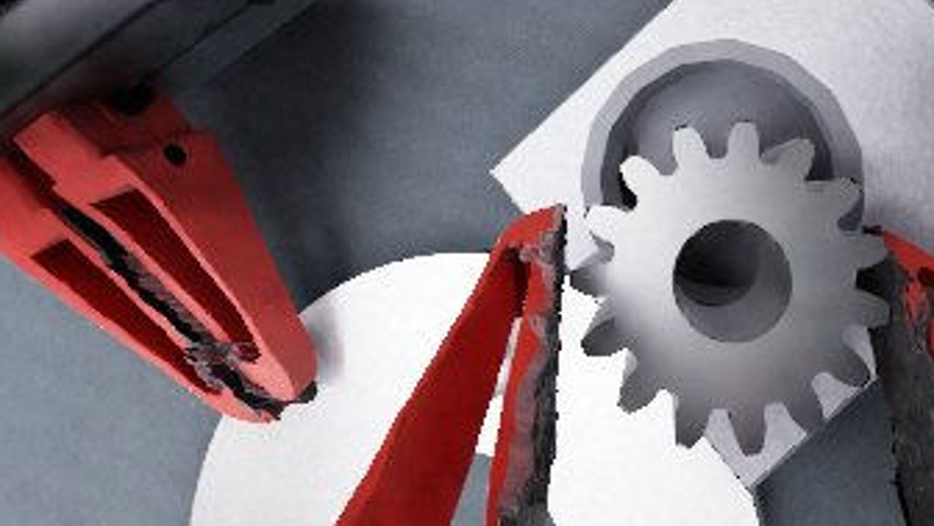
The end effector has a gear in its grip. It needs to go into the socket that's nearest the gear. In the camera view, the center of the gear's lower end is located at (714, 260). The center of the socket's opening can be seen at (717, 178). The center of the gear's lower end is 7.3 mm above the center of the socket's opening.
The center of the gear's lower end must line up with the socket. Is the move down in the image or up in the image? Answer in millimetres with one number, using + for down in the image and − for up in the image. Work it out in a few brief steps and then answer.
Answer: Leading end at (714, 260), socket at (717, 178)
Gap along the axis ≈ 7.3 mm
Pushed straight in, it lands at (717, 254)
Its miss has a component of 75.4 px down in the image
Scale that way ≈ 5.61 px/mm
Offset = 75.4 / 5.61 = 13.4 mm
=> -13.4

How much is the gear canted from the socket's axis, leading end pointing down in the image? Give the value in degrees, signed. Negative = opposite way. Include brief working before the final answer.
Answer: Leading end at (714, 260)
20 mm back along its center line: (727, 274)
If it were straight, that would be at (702, 282)
The difference has a component of 7.9 px up in the image
At about 7.44 px/mm, that's 7.9 / 7.44 = 1.1 mm
Its rear end leans asin(1.1 / 20) = 3° that way, so its leading end points down in the image
=> 3

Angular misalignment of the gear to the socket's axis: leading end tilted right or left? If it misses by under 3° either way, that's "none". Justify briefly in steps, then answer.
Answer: Leading end at (714, 260)
20 mm back along its center line: (727, 274)
If it were straight, that would be at (702, 282)
The difference has a component of 24.6 px right
At about 7.2 px/mm, that's 24.6 / 7.2 = 3.4 mm
Its rear end leans asin(3.4 / 20) = 10° that way, so its leading end points left
=> Left

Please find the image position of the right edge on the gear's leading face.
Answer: (839, 261)

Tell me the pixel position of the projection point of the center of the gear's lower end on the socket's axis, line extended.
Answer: (714, 180)
